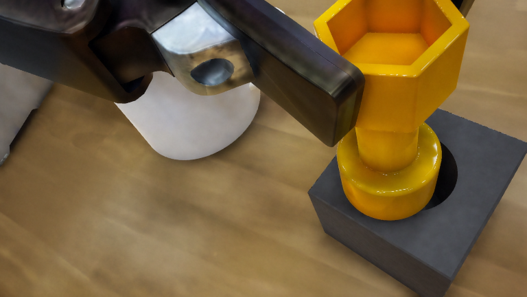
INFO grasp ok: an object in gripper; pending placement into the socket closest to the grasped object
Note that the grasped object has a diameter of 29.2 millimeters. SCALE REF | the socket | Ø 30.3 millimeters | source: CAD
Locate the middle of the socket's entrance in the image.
(406,169)
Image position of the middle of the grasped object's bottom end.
(387,179)
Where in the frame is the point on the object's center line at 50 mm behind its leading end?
(385,80)
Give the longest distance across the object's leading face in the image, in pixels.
93 px
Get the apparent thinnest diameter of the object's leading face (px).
79 px
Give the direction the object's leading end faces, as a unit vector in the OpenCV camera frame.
[0.27, 0.51, 0.82]
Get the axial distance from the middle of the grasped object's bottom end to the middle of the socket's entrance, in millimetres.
0 mm
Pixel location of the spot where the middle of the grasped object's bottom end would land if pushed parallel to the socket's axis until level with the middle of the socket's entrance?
(387,180)
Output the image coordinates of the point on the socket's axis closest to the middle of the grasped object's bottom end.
(406,168)
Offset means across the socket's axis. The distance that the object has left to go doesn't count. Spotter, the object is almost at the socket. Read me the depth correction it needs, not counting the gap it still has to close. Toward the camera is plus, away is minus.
-4 mm
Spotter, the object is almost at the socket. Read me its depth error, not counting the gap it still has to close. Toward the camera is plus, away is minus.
+4 mm
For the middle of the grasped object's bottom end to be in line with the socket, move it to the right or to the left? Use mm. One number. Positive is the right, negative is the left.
+6
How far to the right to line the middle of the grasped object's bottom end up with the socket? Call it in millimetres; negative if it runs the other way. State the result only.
+6
